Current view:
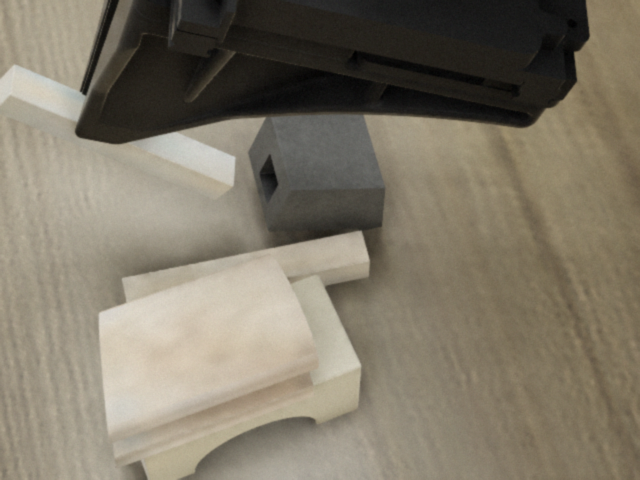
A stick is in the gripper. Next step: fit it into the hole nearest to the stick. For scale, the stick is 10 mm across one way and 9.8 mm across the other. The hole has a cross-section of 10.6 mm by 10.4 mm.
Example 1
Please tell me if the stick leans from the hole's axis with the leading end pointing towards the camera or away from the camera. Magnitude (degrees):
8 deg away
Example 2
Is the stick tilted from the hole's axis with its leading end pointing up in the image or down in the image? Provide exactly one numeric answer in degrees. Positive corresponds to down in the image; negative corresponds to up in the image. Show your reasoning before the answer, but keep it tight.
Leading end at (225, 179)
50 mm back along its center line: (69, 114)
If it were straight, that would be at (50, 182)
The difference has a component of 67.1 px up in the image
At about 3.74 px/mm, that's 67.1 / 3.74 = 17.9 mm
Its rear end leans asin(17.9 / 50) = 21° that way, so its leading end points down in the image
Answer: 21
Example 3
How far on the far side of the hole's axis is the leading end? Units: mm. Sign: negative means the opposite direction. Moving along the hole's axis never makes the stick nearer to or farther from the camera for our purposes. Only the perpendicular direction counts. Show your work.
Leading end at (225, 179), hole at (268, 178)
Gap along the axis ≈ 10.9 mm
Pushed straight in, it lands at (261, 178)
Its miss has a component of 7.1 px away from the camera
Scale that way ≈ 1.28 px/mm
Offset = 7.1 / 1.28 = 5.5 mm
Answer: 5.5
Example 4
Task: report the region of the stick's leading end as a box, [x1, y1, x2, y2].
[215, 156, 236, 201]
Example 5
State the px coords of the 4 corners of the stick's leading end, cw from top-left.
(216, 171), (236, 156), (234, 186), (215, 201)
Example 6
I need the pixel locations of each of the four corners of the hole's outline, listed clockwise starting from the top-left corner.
(270, 152), (278, 184), (267, 204), (259, 173)
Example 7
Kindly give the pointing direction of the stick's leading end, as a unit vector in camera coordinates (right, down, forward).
[0.80, 0.32, 0.50]
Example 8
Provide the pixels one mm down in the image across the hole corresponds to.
3.5
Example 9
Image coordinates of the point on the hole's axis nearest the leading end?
(232, 179)
